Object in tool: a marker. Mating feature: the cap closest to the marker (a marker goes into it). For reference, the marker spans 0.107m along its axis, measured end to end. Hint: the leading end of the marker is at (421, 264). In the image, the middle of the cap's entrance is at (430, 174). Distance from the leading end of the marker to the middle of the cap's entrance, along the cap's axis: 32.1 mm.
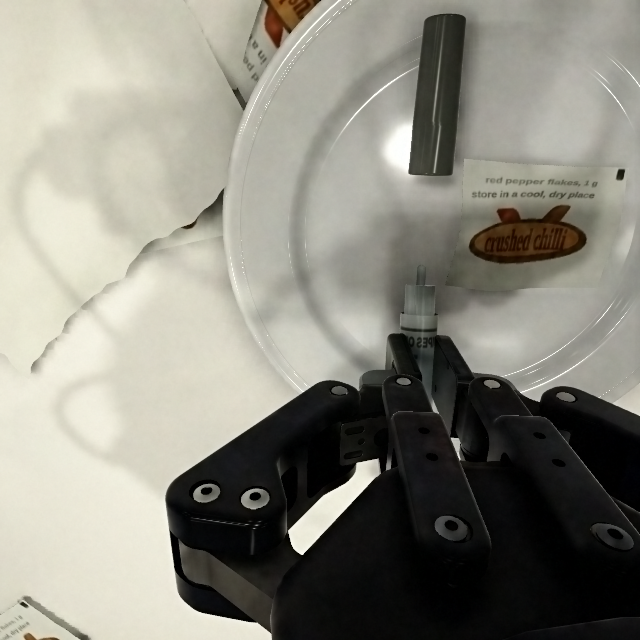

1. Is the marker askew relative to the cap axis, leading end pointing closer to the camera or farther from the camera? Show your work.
Leading end at (421, 264)
30 mm back along its center line: (417, 342)
If it were straight, that would be at (414, 338)
The difference has a component of 6.4 px closer to the camera
At about 0.97 px/mm, that's 6.4 / 0.97 = 6.6 mm
Its rear end leans asin(6.6 / 30) = 13° that way, so its leading end points farther from the camera
Answer: farther
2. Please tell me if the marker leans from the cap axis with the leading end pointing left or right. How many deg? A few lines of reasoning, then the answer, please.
Leading end at (421, 264)
30 mm back along its center line: (417, 342)
If it were straight, that would be at (414, 338)
The difference has a component of 3.1 px right
At about 2.61 px/mm, that's 3.1 / 2.61 = 1.2 mm
Its rear end leans asin(1.2 / 30) = 2° that way, so its leading end points left
Answer: left, 2°
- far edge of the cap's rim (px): (430, 174)
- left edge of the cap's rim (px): (412, 174)
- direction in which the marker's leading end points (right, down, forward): [0.02, -0.99, -0.13]
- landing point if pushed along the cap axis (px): (430, 174)
